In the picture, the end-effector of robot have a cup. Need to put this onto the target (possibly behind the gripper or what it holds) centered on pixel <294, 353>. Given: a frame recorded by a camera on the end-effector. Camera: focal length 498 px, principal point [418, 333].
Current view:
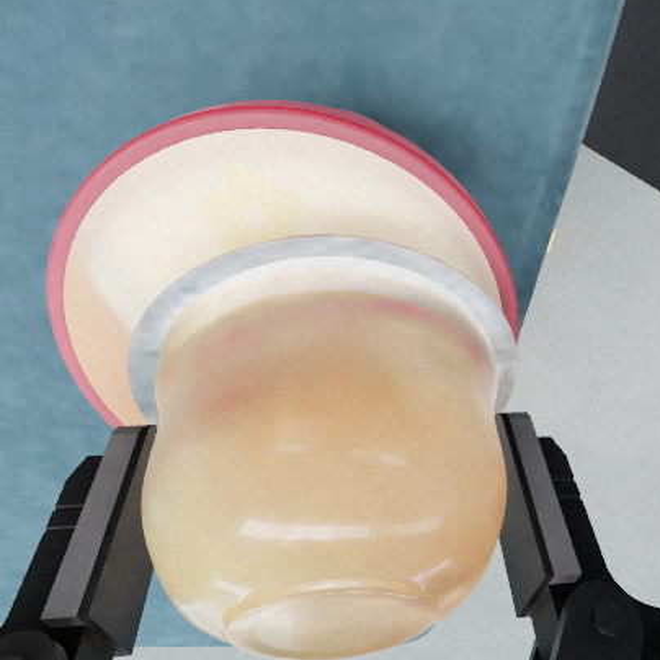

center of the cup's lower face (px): [337, 400]
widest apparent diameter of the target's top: 480 px
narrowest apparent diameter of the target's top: 389 px
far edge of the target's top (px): [269, 502]
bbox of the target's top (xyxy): [43, 107, 519, 503]
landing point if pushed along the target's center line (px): [340, 373]
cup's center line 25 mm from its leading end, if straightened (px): [327, 476]
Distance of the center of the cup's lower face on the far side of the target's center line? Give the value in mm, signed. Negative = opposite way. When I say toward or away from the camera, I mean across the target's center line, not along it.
+4.0
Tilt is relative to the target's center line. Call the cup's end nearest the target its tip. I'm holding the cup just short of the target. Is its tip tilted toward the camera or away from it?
Toward the camera.
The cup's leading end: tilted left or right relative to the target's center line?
left
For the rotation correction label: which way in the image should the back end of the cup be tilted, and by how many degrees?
Left, 6°
